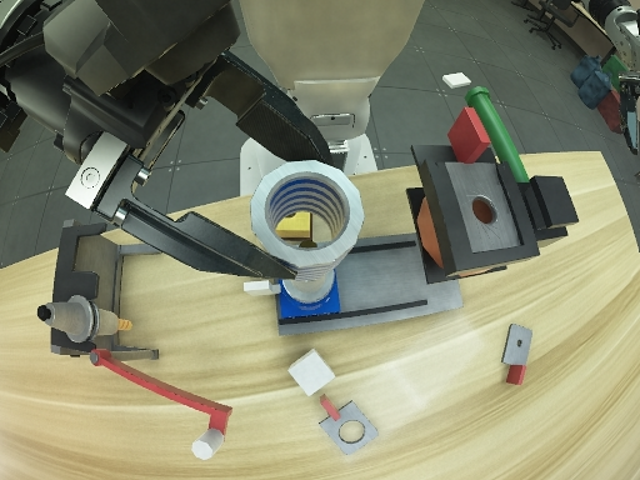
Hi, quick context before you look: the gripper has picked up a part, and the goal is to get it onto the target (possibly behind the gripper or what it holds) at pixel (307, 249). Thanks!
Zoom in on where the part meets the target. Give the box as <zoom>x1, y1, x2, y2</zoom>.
<zoom>220, 180, 360, 320</zoom>
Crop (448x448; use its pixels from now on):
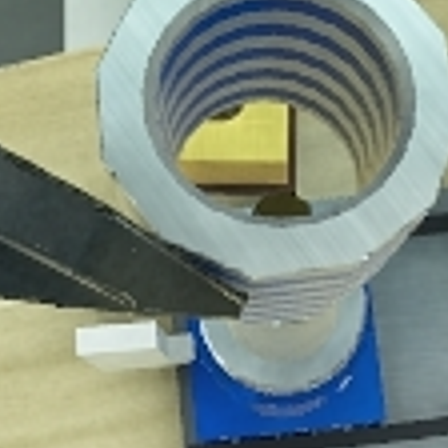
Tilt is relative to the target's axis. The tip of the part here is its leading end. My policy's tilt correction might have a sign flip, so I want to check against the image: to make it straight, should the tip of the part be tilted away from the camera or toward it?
The tip should be tilted toward the camera.
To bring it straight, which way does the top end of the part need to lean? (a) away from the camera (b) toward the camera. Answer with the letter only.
a
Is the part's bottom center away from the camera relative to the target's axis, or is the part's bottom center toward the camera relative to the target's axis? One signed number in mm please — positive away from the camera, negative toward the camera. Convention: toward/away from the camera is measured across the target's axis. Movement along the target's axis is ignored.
4.0
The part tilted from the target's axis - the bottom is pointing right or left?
left
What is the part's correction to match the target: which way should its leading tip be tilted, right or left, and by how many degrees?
Right, 3.7 degrees
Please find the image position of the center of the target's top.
(281, 222)
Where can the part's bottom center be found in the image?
(264, 190)
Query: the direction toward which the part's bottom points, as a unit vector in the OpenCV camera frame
[-0.10, 0.28, 0.95]
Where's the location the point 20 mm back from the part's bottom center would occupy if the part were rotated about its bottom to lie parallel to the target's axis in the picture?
(261, 148)
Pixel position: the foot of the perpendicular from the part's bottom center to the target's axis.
(281, 211)
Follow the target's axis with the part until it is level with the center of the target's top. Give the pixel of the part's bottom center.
(265, 202)
